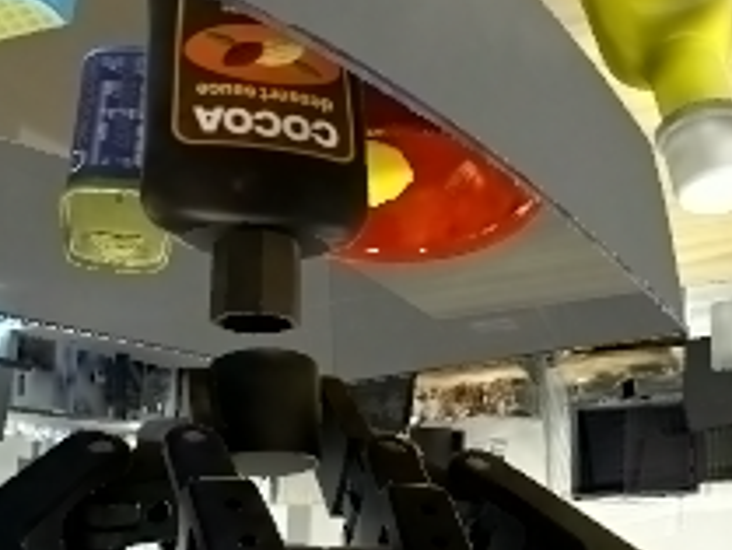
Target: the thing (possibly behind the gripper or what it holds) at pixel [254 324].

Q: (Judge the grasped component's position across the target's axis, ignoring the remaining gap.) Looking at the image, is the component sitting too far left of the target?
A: No

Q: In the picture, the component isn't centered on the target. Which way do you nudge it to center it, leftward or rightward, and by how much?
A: Leftward, 2.6 mm

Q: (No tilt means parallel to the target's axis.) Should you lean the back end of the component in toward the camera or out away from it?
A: away

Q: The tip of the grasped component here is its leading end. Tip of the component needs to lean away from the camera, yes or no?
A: No
